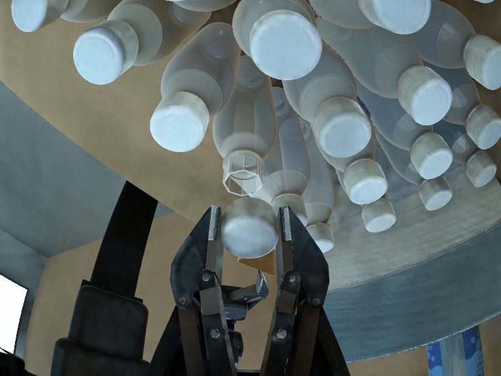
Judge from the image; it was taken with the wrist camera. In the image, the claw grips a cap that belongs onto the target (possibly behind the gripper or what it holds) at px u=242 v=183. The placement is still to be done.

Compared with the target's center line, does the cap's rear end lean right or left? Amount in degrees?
0°

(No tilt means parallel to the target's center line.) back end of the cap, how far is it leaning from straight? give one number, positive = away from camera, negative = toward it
-19°

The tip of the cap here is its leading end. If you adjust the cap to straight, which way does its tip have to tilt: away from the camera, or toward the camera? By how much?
Toward the camera, 19 degrees

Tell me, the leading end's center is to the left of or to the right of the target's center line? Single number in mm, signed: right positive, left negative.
5.2

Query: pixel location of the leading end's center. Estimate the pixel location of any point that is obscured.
(249, 219)

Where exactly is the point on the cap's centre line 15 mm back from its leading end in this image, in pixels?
(249, 236)

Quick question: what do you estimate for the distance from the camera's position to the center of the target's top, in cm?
15.5 cm

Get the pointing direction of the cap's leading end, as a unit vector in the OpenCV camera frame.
[0.01, -0.50, 0.87]

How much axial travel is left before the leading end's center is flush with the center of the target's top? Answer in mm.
28.1 mm

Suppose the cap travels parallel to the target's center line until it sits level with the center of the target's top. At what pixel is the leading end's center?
(250, 183)
